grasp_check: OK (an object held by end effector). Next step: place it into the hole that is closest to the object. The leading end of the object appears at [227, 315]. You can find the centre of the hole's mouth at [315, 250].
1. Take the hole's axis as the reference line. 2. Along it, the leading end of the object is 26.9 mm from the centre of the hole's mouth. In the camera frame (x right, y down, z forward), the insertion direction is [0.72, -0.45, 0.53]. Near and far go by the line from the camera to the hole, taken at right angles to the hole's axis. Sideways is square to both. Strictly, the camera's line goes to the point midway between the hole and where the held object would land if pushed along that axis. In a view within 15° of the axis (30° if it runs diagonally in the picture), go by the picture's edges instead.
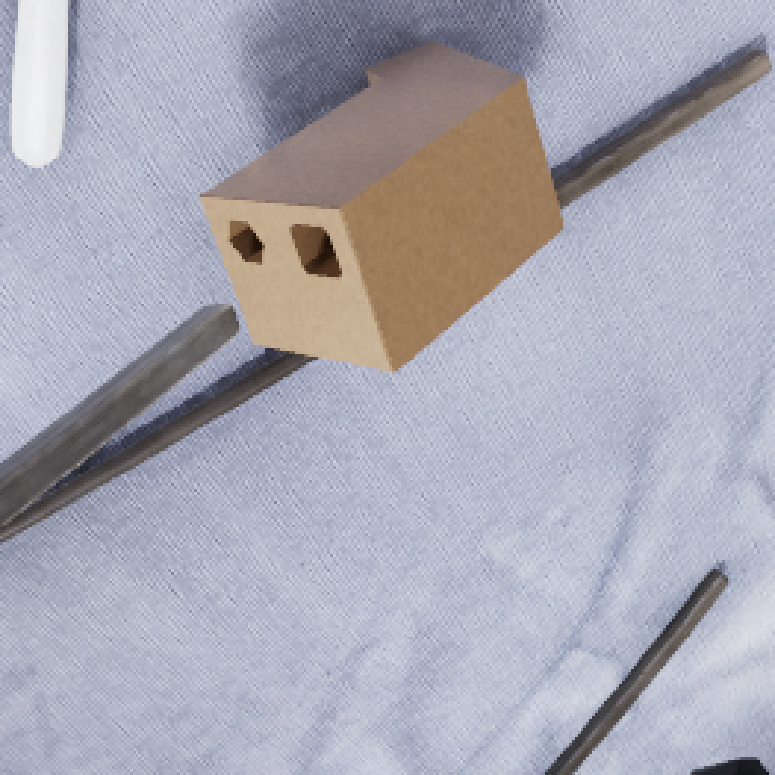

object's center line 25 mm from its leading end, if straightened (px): [117, 393]
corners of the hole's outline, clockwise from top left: [286, 222], [326, 227], [344, 279], [304, 273]

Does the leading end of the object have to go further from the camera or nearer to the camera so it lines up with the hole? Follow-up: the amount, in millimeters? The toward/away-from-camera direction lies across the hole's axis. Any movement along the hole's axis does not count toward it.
7 mm further

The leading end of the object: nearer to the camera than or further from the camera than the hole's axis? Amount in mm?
7 mm nearer

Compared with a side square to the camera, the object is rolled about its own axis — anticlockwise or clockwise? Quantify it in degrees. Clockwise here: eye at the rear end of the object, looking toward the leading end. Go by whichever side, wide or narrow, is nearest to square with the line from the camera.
Can't tell exactly from this view: probably between 52 deg clockwise and 16 deg clockwise. A closer look or another angle would help.
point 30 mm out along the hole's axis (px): [198, 334]
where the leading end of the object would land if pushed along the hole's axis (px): [333, 239]
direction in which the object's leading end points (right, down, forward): [0.59, -0.40, 0.70]
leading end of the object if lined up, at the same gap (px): [211, 325]

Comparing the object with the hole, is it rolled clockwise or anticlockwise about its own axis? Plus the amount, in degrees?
Hard to tell from this view: probably between 16 deg clockwise and 20 deg anticlockwise. I'd look again from closer, or from another side.

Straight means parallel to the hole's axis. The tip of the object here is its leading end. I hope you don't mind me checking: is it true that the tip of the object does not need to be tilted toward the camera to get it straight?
No
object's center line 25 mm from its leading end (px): [135, 388]
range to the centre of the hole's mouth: 24.8 cm
